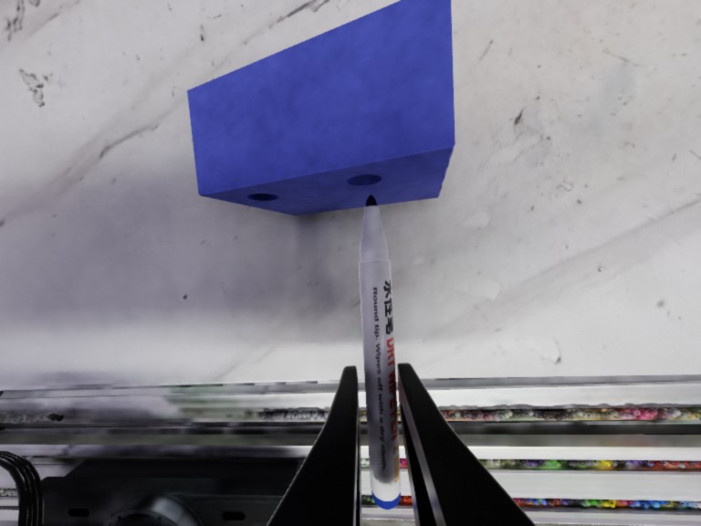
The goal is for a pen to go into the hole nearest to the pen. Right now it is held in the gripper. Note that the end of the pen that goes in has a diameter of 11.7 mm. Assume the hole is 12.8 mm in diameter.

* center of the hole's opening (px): (364, 180)
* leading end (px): (370, 194)
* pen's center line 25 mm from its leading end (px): (373, 256)
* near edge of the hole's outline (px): (363, 174)
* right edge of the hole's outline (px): (381, 178)
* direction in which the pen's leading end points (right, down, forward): [-0.06, -1.00, -0.04]
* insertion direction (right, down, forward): [-0.06, -1.00, -0.07]
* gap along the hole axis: 3.2 mm
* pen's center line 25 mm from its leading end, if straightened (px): (374, 256)
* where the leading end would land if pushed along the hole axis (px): (370, 186)
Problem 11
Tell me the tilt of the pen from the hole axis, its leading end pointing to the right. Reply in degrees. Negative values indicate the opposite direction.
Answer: 0
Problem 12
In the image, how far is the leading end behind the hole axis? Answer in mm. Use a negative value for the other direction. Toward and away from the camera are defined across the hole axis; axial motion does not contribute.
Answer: +9.0
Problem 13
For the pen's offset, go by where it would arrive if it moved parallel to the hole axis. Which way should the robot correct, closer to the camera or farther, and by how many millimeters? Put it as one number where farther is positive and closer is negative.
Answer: -9.0 mm
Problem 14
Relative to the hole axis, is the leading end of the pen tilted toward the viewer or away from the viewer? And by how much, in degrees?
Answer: away, 2°
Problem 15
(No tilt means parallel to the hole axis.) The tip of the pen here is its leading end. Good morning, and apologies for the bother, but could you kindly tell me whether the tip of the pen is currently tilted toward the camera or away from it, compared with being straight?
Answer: Away
